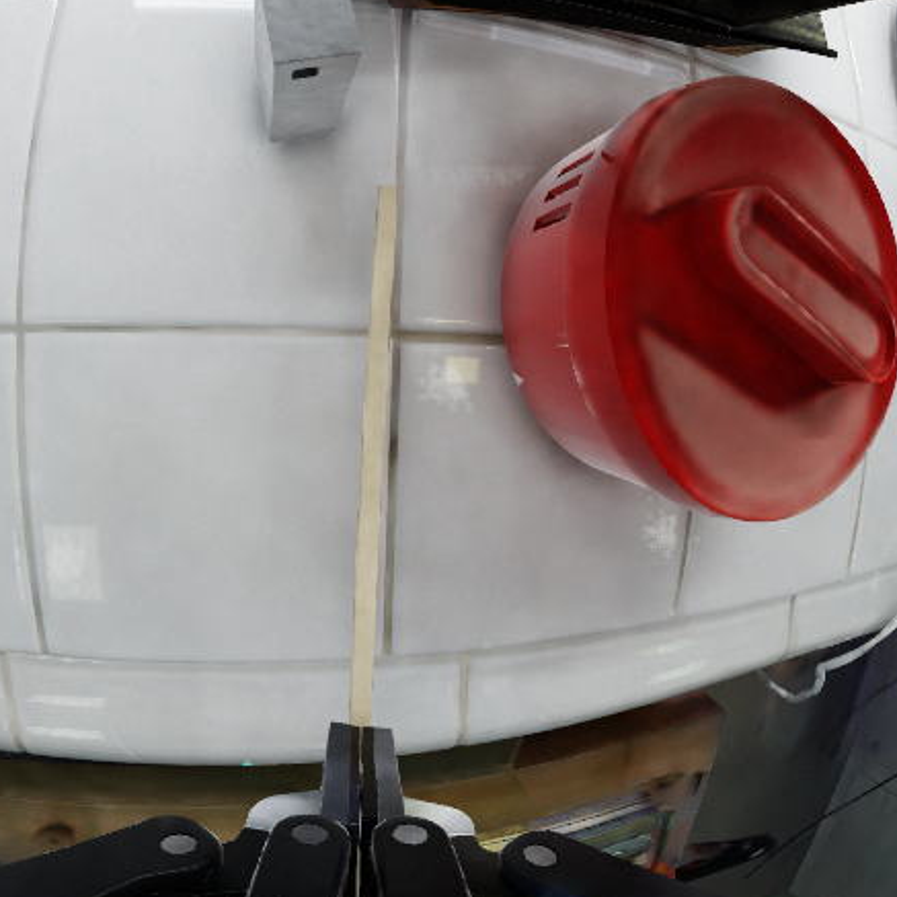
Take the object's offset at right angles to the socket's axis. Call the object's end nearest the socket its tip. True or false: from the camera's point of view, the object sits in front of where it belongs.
False
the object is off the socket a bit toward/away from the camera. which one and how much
away, 8.8 mm
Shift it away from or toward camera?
Toward
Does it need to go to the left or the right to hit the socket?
left
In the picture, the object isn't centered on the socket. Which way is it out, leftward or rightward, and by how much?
Rightward, 12.7 mm
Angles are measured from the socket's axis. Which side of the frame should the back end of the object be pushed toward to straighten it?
Right
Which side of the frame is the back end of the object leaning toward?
Left
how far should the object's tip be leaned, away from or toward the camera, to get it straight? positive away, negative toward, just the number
-14.1°
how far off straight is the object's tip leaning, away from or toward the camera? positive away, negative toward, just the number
+14.1°
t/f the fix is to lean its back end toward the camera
false
